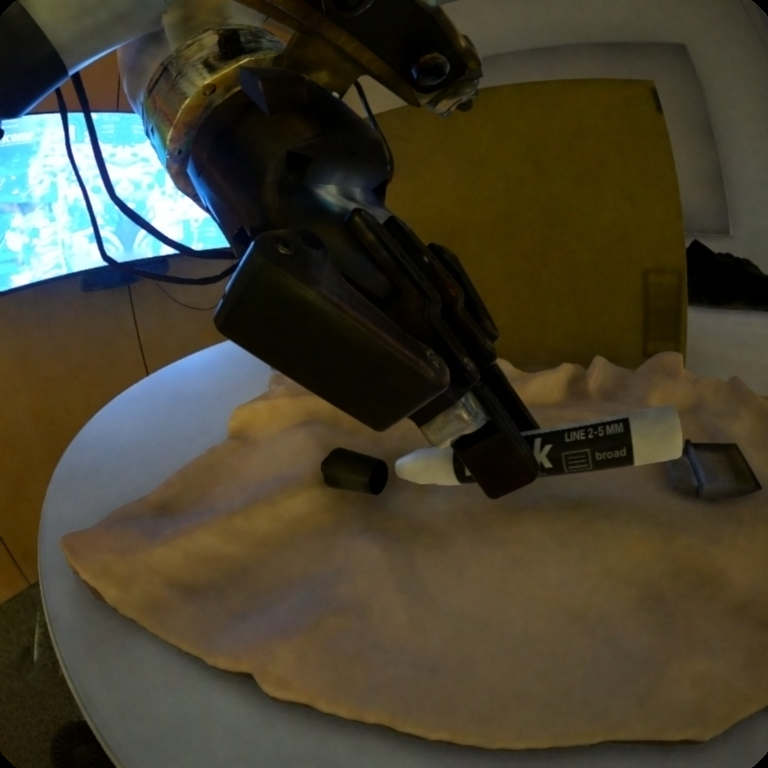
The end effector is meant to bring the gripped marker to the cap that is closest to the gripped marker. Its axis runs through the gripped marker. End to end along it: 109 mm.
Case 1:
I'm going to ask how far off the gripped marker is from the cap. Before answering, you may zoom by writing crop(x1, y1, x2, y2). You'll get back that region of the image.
crop(330, 380, 490, 540)
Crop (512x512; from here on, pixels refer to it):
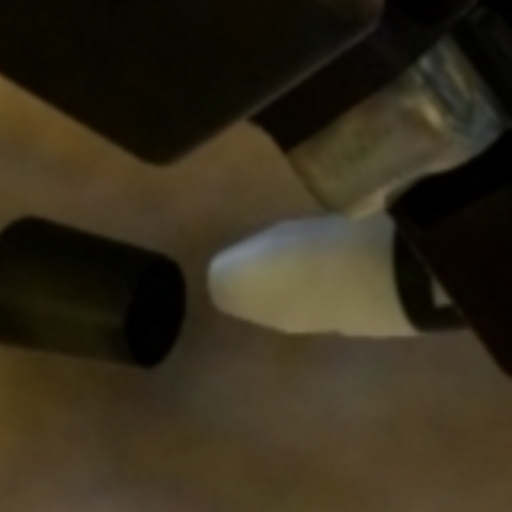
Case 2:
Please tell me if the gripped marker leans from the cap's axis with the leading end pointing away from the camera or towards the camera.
away
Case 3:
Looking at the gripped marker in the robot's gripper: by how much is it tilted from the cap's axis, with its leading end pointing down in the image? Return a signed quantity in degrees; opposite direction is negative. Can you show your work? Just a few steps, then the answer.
Leading end at [225, 282]
20 mm back along its center line: [359, 271]
If it were straight, that would be at [364, 307]
The difference has a component of 34.6 px up in the image
At about 7.98 px/mm, that's 34.6 / 7.98 = 4.3 mm
Its tail end leans asin(4.3 / 20) = 12° that way, so its leading end points down in the image
Final answer: 12
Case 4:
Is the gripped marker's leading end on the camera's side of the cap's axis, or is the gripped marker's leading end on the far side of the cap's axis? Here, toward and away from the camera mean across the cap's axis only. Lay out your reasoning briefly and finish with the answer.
Leading end at [225, 282], cap at [156, 313]
Gap along the axis ≈ 6.6 mm
Pushed straight in, it lands at [183, 274]
Its miss has a component of 17.8 px away from the camera
Scale that way ≈ 3.72 px/mm
Offset = 17.8 / 3.72 = 4.8 mm
Final answer: far side
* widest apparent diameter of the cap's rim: 110 px
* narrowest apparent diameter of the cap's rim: 55 px
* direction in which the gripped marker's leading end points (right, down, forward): [-0.81, 0.19, 0.56]
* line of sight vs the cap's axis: 60°
